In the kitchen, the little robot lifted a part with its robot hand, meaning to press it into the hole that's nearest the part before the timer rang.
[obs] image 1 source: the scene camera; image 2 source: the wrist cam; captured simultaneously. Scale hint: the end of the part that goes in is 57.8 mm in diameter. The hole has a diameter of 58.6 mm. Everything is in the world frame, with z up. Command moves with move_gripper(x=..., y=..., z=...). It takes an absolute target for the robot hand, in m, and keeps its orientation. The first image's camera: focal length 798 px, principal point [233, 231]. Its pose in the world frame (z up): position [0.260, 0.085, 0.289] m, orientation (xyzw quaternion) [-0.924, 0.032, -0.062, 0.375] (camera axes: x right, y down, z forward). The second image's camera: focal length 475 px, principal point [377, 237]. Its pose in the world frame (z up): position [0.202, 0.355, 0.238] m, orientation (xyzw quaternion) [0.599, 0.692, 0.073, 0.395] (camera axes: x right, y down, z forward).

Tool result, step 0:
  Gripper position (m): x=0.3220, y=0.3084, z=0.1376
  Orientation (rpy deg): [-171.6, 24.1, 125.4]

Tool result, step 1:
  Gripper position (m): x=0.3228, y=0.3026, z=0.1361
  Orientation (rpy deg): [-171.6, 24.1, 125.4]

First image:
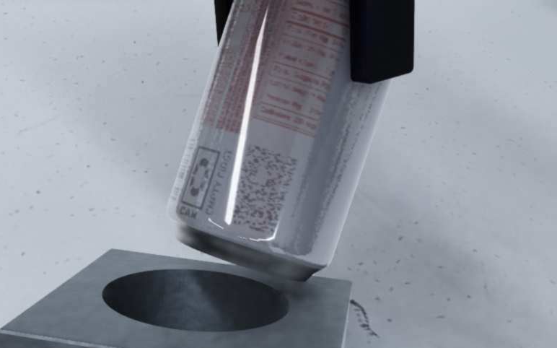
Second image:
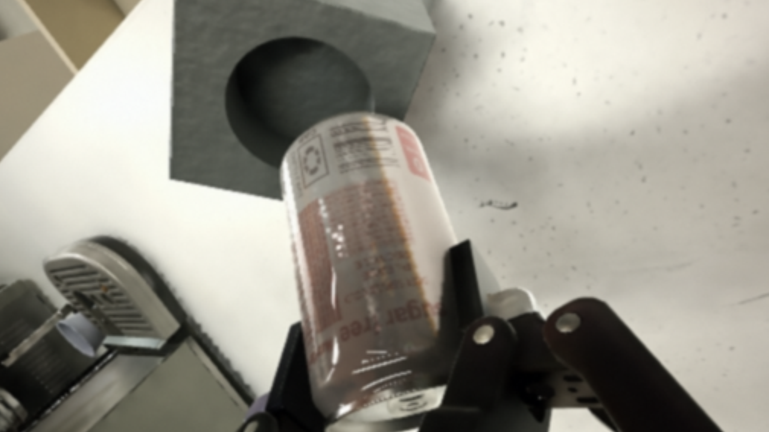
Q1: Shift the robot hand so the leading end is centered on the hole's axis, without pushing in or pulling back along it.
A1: move_gripper(x=0.3069, y=0.2879, z=0.1461)
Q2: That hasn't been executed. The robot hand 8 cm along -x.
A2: move_gripper(x=0.2428, y=0.3026, z=0.1361)
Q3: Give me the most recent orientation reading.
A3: [-171.6, 24.1, 125.4]
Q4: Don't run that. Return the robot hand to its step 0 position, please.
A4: move_gripper(x=0.3220, y=0.3084, z=0.1376)
